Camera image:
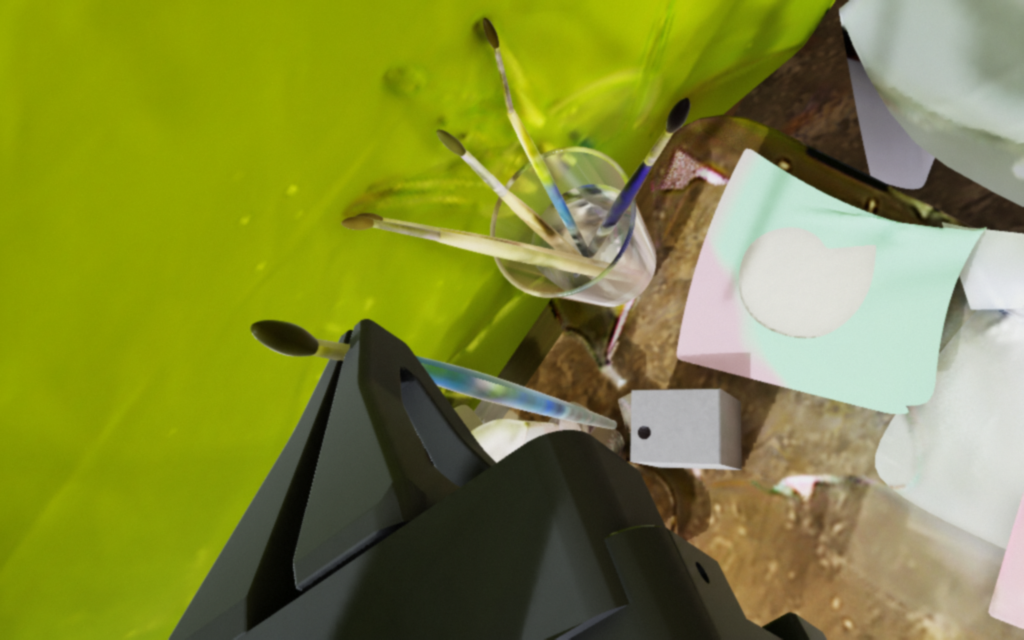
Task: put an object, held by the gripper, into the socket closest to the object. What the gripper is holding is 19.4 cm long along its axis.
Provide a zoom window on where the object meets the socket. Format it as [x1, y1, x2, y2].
[560, 370, 690, 500]
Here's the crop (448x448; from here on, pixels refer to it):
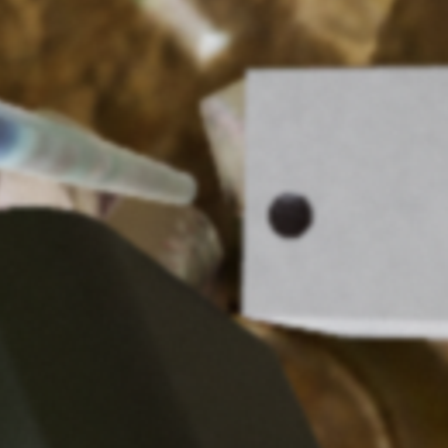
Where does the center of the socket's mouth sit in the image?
[290, 215]
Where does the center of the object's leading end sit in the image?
[182, 189]
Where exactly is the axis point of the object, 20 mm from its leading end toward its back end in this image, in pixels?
[122, 172]
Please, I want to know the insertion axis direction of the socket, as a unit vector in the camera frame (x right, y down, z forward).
[0.46, 0.22, 0.86]
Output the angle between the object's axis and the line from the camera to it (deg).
20
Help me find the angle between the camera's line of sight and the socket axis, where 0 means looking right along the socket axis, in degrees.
18
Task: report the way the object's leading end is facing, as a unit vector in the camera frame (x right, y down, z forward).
[0.44, 0.21, 0.87]
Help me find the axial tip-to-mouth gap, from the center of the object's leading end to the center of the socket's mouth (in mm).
49.6
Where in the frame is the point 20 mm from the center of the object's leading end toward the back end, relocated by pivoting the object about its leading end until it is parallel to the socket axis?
[119, 170]
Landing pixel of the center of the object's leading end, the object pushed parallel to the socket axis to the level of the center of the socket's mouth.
[311, 227]
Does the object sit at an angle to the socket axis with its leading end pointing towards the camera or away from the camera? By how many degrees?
1° away
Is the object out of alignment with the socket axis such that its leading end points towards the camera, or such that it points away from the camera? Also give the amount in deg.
1° away
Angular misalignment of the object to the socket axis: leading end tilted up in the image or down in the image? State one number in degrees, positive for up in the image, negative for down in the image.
0
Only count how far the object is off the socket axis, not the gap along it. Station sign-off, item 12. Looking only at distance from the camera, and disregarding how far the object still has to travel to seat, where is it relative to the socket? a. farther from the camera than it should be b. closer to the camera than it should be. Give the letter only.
b
